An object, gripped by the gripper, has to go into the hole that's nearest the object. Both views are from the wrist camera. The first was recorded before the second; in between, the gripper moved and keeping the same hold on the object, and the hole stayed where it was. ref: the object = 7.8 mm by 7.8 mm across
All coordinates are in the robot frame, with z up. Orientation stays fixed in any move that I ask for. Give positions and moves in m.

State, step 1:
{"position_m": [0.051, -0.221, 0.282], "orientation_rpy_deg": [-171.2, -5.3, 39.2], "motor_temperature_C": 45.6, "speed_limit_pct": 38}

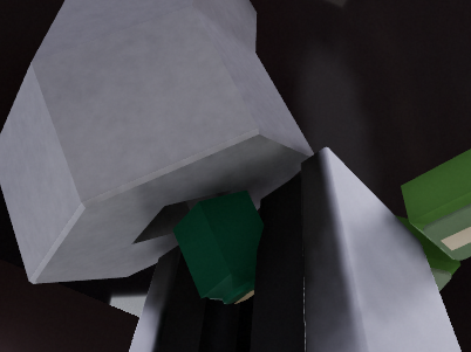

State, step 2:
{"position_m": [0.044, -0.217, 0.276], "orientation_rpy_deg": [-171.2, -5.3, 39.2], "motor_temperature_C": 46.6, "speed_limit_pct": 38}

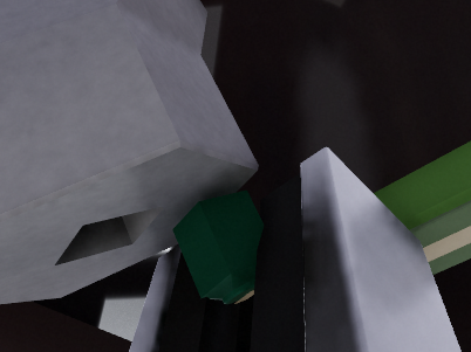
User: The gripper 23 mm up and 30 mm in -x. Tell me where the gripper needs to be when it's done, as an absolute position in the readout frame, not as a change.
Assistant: [0.014, -0.217, 0.299]
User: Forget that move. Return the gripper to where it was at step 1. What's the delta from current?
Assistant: [0.007, -0.004, 0.006]
